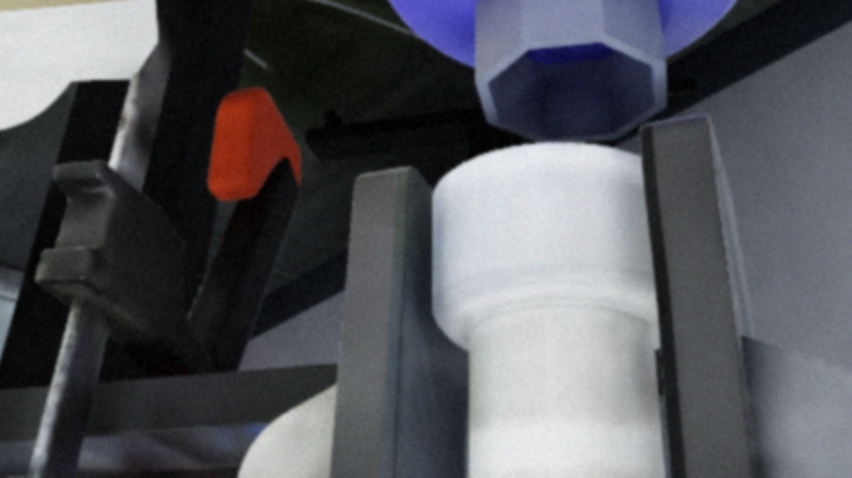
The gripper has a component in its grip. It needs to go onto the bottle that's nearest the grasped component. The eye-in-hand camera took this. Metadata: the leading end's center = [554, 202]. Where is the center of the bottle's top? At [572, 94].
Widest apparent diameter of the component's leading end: 250 px
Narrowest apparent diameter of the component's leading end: 111 px
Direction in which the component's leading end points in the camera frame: [0.03, -0.84, 0.54]
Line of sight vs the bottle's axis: 55°
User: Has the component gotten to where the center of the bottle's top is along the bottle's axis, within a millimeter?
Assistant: No
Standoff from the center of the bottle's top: 11.3 mm
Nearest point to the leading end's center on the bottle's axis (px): [576, 176]
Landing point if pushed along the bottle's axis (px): [551, 122]
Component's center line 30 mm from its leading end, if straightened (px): [566, 466]
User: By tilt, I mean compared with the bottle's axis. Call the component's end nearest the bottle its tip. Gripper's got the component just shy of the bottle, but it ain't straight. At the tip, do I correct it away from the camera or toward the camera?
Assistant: Away
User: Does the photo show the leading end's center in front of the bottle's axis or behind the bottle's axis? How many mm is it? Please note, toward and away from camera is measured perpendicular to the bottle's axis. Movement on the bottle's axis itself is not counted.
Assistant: Behind, 5.8 mm
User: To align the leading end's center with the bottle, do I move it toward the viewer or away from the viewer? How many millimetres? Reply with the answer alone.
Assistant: Toward, 5.8 mm
